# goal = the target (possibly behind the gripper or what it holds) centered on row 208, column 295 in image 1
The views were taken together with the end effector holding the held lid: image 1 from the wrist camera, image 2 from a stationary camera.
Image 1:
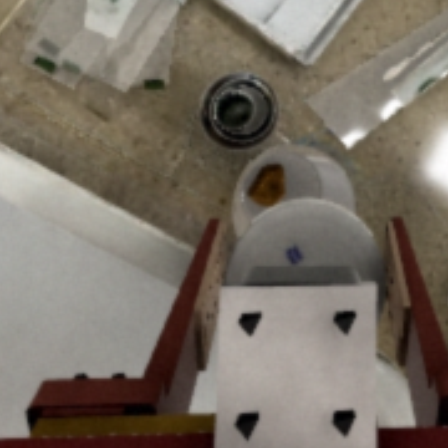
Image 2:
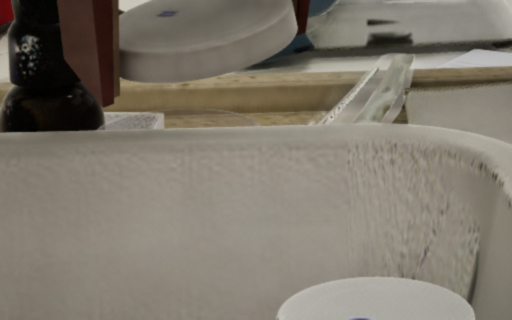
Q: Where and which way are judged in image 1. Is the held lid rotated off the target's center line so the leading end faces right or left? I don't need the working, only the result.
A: Right
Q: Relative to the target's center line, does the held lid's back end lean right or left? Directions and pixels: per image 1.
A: Left
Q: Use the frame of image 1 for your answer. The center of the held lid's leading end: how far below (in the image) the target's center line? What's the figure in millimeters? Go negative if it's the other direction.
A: 18.6
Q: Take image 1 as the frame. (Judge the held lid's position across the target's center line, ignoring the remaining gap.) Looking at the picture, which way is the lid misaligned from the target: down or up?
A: Down
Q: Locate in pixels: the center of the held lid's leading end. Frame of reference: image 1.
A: (306, 278)
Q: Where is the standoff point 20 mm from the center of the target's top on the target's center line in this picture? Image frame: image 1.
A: (303, 217)
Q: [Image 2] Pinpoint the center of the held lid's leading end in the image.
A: (202, 45)
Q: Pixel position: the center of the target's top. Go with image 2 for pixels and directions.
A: (177, 131)
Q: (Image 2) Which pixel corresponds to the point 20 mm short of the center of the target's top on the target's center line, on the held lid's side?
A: (173, 65)
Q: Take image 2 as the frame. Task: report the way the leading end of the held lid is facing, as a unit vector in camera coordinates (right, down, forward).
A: [0.18, 0.90, 0.39]
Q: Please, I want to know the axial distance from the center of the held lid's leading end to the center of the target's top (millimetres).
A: 29.8
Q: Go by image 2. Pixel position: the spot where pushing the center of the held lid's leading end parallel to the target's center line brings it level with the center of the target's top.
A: (206, 147)
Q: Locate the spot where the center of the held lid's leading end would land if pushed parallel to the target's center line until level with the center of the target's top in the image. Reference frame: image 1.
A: (294, 256)
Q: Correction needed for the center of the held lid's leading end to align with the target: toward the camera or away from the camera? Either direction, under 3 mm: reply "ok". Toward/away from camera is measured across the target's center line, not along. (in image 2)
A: Away
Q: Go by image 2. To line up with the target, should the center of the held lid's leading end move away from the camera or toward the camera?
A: Away
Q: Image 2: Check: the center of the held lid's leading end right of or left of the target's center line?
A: Right
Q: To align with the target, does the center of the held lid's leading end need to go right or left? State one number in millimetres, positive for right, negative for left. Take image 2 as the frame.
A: -8.3
